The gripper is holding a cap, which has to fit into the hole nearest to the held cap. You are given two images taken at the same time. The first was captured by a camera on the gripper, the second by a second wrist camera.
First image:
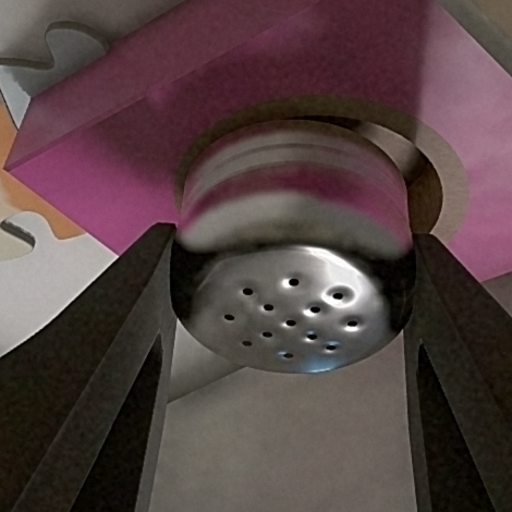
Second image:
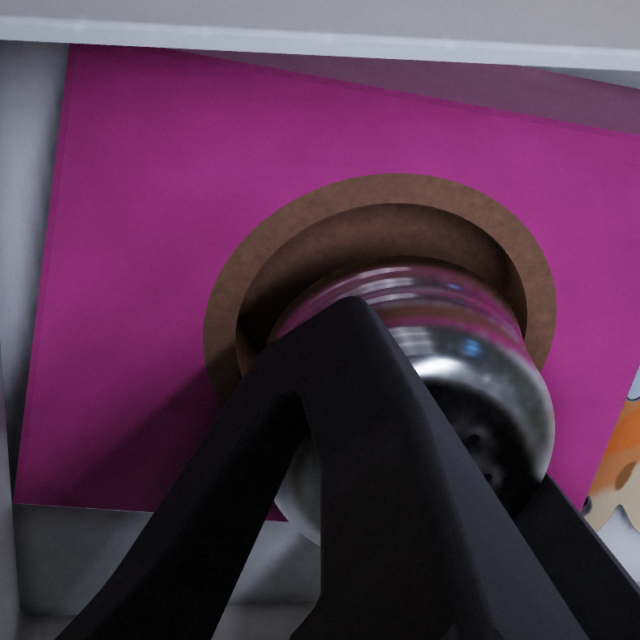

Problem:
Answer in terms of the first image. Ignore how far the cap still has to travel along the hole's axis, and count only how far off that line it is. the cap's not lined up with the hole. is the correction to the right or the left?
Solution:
to the right

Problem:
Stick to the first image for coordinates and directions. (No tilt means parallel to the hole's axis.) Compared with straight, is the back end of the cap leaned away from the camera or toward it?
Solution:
Toward the camera

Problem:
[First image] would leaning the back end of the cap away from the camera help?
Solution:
yes

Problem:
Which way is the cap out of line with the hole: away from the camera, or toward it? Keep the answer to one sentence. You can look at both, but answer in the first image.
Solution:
It is out of line toward the camera.

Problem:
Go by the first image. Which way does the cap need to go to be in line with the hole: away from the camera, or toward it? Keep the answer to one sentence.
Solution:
It needs to go away from the camera.

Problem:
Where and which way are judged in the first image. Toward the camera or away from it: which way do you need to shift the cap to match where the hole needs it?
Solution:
Away
